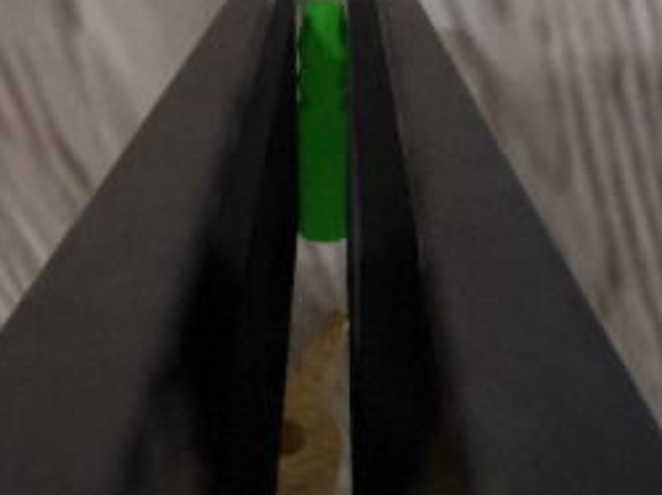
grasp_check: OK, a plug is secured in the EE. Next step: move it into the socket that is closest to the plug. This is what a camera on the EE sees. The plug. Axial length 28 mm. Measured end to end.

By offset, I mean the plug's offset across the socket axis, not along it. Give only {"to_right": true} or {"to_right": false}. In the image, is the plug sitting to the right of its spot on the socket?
{"to_right": true}
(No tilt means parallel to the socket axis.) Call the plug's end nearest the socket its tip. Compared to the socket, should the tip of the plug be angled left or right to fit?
Left.
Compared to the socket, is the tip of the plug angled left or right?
Right.
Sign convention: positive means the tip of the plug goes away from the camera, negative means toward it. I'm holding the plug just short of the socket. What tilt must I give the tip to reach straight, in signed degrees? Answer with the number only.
-4
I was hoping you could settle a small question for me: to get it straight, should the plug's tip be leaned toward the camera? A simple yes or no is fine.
Yes
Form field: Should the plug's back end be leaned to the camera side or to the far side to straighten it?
The back end should be leaned 4° to the far side.
